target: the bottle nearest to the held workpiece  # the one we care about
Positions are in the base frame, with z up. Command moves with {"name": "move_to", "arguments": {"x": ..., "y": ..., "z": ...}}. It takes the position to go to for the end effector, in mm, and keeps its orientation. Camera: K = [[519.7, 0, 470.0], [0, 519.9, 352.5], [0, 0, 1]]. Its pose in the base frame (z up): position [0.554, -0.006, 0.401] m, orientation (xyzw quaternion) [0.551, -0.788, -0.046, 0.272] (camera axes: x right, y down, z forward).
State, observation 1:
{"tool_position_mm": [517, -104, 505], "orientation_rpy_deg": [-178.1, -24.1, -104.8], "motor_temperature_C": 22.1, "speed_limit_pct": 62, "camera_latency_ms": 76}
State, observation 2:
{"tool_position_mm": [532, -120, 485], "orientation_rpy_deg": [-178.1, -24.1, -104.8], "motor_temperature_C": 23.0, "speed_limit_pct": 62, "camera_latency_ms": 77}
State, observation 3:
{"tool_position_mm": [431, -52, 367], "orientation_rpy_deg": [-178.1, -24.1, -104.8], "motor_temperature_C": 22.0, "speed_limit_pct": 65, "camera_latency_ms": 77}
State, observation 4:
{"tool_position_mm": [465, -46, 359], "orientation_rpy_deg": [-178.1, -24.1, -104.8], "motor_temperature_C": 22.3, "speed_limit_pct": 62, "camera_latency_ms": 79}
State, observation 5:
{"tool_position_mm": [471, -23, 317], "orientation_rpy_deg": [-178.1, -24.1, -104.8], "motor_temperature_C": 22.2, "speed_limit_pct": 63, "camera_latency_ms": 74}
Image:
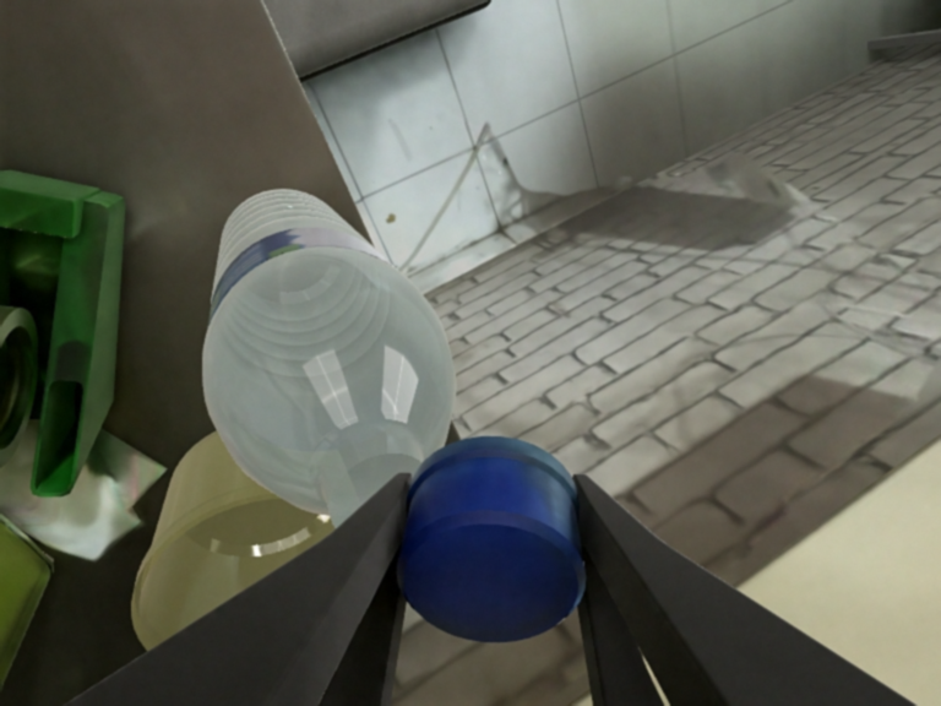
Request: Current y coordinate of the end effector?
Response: -23

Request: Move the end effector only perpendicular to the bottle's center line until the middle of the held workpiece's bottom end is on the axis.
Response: {"name": "move_to", "arguments": {"x": 465, "y": -3, "z": 317}}
